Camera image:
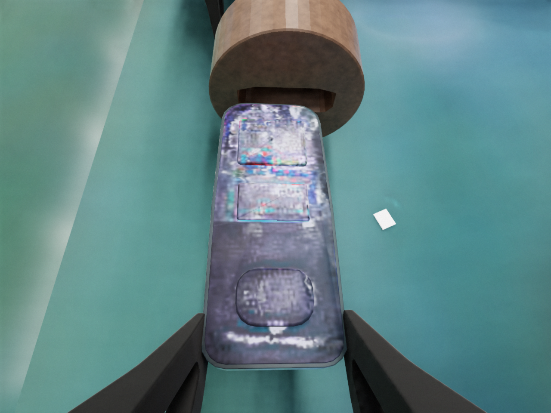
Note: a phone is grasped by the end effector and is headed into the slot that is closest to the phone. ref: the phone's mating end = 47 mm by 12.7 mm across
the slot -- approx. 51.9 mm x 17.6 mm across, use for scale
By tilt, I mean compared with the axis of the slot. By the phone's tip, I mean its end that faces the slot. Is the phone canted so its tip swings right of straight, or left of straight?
Left

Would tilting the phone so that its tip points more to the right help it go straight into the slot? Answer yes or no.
yes

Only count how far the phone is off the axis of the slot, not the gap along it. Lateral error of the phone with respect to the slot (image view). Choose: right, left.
Left

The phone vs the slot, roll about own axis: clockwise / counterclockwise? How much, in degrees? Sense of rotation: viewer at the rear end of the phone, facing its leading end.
Clockwise, 2 degrees

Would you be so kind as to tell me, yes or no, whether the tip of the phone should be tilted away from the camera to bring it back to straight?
No

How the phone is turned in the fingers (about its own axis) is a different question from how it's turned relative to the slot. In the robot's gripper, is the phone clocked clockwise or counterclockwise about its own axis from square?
Clockwise

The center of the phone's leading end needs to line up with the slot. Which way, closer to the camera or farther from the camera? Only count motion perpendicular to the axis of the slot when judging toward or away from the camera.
Farther

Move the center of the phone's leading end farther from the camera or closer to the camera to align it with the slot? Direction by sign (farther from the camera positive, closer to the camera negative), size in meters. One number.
0.0069

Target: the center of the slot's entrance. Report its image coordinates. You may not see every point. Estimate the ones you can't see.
(286, 100)

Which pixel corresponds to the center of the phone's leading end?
(270, 109)

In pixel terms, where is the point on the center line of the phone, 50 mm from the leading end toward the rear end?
(272, 193)

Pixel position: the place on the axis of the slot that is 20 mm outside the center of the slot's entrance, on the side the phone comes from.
(286, 130)

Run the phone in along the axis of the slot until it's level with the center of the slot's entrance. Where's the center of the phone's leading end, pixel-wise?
(271, 90)

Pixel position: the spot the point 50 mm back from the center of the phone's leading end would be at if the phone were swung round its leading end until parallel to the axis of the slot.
(269, 199)

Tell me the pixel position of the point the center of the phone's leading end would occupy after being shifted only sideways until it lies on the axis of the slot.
(286, 119)
